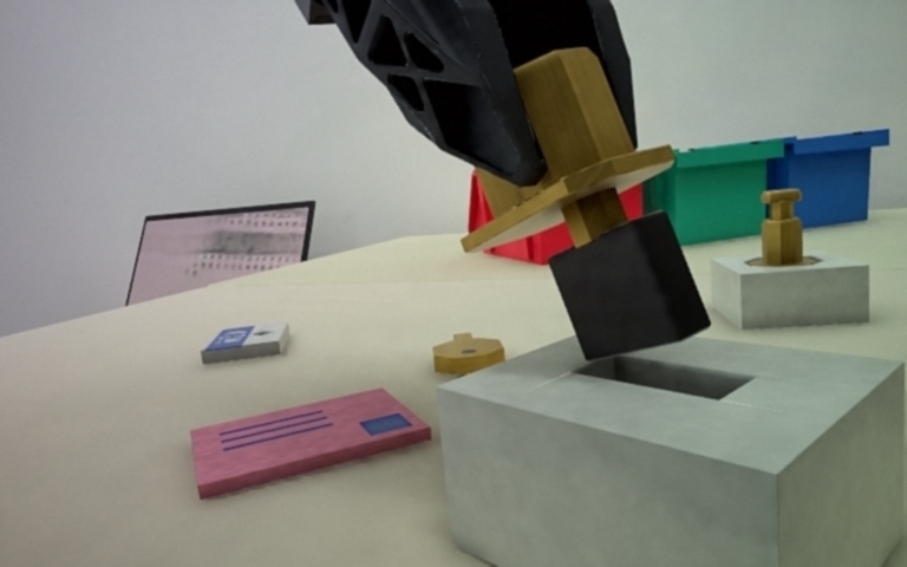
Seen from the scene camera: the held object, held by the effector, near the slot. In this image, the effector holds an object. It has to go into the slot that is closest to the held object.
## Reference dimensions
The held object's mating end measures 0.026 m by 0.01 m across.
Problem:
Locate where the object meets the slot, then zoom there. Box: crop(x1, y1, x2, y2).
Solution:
crop(387, 0, 907, 520)
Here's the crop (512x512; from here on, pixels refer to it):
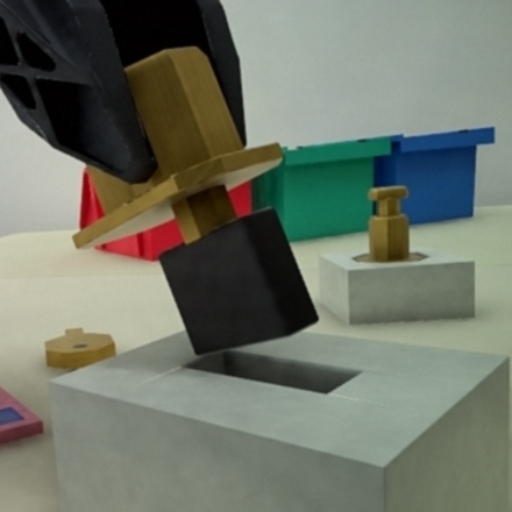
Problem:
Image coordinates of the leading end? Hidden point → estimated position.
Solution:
[254, 340]
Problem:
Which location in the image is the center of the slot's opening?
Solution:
[267, 368]
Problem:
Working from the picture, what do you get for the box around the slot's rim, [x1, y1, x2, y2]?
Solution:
[182, 349, 361, 393]
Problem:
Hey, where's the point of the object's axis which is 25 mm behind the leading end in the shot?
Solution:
[207, 221]
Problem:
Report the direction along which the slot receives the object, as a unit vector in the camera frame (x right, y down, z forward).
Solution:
[0.10, 0.98, 0.16]
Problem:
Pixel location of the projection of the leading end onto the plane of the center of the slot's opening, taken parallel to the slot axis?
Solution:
[255, 366]
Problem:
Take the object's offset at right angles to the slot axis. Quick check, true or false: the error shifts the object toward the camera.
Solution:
False
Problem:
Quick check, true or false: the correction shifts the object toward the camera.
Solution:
True
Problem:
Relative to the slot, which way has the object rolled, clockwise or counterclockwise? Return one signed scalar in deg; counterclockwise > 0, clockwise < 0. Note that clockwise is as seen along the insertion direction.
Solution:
-8.9
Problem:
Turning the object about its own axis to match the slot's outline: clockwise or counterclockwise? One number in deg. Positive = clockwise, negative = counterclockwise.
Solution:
-8.9
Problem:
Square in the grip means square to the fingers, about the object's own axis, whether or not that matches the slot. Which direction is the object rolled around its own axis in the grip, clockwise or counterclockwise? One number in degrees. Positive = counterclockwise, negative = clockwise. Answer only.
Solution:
-1.3
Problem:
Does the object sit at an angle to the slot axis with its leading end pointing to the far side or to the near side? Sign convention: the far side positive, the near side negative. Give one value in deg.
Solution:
-7.9
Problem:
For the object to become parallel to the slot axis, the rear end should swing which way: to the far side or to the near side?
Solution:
near side
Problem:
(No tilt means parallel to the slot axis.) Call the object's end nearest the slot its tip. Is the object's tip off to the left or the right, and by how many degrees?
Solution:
The right, 18.0°
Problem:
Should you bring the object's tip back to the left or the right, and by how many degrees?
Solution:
The left, 18.0°
